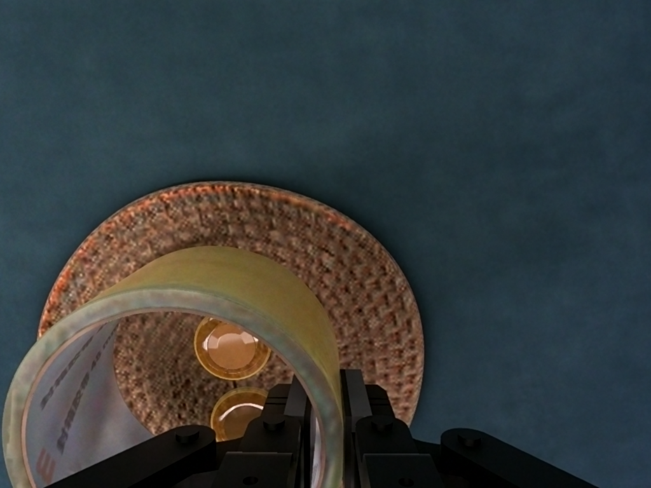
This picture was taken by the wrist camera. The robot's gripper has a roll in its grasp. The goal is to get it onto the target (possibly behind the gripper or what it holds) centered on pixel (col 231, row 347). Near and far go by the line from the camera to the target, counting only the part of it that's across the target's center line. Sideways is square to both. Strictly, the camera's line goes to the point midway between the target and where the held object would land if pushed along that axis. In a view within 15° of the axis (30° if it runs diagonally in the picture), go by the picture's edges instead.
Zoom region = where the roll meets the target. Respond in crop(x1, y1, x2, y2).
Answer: crop(10, 168, 330, 488)
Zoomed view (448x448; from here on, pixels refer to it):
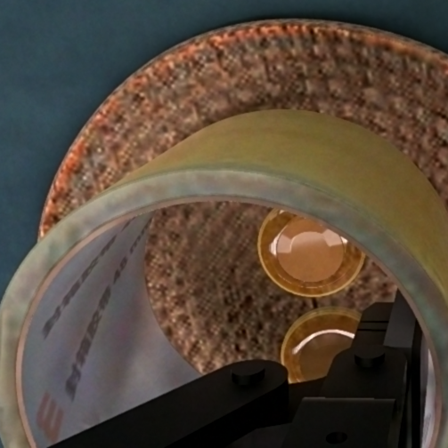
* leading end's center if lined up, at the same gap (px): (304, 264)
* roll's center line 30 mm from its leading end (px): (261, 334)
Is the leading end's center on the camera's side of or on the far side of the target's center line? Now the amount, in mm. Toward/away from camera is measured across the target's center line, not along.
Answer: far side, 4.0 mm
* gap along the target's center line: 9.1 mm
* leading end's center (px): (291, 274)
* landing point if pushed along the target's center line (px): (297, 260)
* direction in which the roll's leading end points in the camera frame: [0.00, -0.19, 0.98]
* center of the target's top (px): (309, 251)
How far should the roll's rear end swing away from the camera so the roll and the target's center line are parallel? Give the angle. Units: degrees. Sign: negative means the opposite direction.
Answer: -1
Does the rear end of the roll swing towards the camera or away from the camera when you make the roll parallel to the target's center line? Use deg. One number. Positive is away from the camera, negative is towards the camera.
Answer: -1
